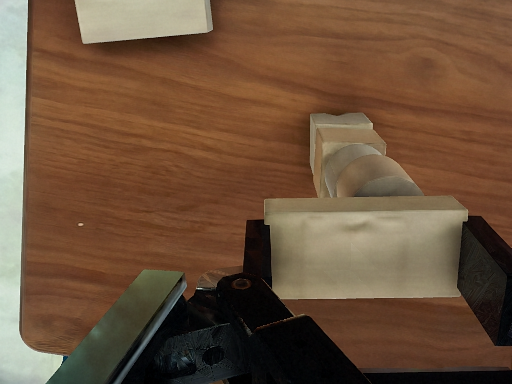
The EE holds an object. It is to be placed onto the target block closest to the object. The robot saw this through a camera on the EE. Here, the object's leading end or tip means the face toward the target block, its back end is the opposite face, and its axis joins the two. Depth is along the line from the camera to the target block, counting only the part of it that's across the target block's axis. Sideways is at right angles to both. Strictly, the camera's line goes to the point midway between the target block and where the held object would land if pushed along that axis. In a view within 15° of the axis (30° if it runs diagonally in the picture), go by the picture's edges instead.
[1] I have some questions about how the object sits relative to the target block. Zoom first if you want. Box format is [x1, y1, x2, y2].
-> [210, 100, 480, 370]
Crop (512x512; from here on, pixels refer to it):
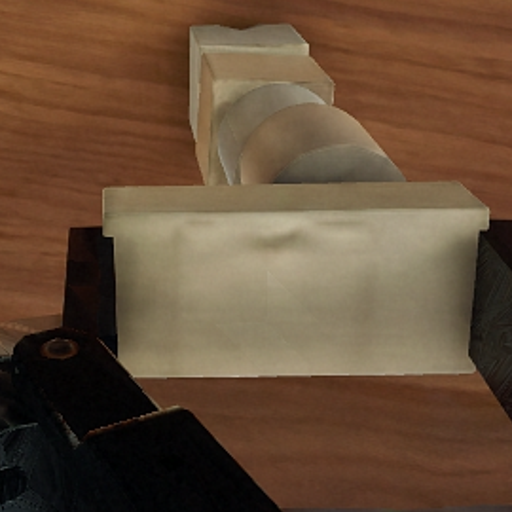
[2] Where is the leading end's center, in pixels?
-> (277, 261)
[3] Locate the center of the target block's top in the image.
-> (337, 219)
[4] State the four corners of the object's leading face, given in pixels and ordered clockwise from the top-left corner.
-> (102, 185), (459, 179), (446, 334), (105, 339)
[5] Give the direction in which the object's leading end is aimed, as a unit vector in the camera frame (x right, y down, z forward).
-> [0.02, -0.27, 0.96]
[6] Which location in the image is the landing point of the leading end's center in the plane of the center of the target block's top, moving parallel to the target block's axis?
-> (265, 230)
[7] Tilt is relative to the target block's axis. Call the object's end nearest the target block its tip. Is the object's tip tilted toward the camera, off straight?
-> No.
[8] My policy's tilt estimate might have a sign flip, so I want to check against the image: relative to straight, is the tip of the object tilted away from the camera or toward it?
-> The tip is tilted away from the camera.
